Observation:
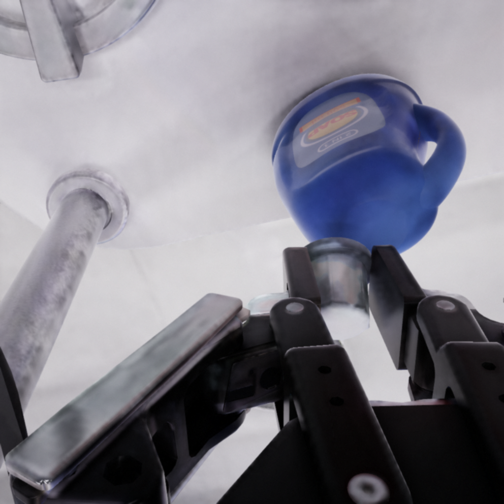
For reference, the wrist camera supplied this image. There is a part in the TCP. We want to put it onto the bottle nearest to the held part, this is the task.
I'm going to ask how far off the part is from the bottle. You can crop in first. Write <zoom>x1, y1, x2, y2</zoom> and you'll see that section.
<zoom>190, 160, 490, 460</zoom>
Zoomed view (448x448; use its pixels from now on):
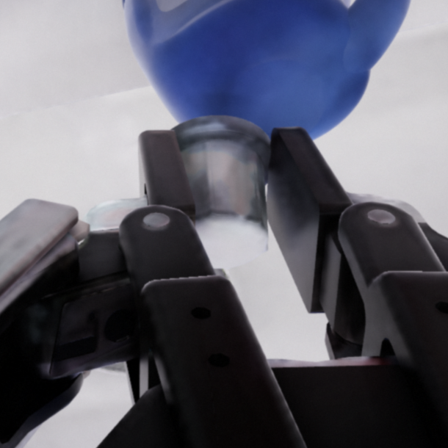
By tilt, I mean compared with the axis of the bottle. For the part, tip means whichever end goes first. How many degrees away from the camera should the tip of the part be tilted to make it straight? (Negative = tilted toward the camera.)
13.8°
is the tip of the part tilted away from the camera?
no
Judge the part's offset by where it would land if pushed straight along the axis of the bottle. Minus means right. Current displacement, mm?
17.1 mm
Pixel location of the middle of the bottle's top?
(278, 104)
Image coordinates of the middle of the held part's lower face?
(213, 154)
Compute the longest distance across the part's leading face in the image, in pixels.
119 px
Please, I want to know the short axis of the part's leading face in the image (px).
78 px
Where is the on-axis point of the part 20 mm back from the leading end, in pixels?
(219, 228)
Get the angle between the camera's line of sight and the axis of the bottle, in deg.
32.3°
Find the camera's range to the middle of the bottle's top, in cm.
19.2 cm
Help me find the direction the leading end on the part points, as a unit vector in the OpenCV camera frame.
[0.04, -0.74, 0.67]
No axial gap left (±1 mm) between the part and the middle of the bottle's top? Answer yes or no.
No
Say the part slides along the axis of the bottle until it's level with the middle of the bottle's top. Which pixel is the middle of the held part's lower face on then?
(206, 124)
